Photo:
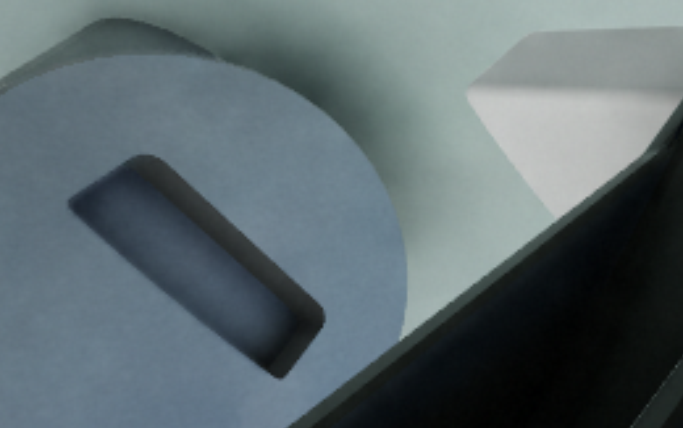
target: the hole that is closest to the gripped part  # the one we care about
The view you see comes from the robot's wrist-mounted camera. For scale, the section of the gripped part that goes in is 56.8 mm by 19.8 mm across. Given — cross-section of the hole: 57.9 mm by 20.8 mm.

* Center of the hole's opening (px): (214,269)
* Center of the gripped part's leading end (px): (572,171)
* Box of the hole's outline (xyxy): [59, 143, 333, 385]
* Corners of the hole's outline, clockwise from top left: (59,206), (145,143), (333,317), (278,385)
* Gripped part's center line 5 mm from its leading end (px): (590,173)
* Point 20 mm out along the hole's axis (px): (274,252)
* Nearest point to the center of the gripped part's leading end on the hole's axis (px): (557,171)
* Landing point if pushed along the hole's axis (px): (234,266)
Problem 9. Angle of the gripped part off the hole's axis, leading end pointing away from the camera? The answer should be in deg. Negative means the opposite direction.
15
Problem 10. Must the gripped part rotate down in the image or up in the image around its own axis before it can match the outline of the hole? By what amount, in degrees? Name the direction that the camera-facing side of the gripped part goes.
Up, 5 degrees
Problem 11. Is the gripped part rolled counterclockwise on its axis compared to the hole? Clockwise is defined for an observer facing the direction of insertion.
Yes
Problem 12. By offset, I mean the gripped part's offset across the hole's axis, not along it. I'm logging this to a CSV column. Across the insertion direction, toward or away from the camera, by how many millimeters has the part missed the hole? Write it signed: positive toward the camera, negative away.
-4
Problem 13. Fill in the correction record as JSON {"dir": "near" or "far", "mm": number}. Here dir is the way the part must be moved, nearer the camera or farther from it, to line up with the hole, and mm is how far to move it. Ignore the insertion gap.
{"dir": "near", "mm": 4}
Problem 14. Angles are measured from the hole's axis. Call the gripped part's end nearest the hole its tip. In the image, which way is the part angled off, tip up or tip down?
Tip up
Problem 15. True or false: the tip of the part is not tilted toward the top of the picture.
False
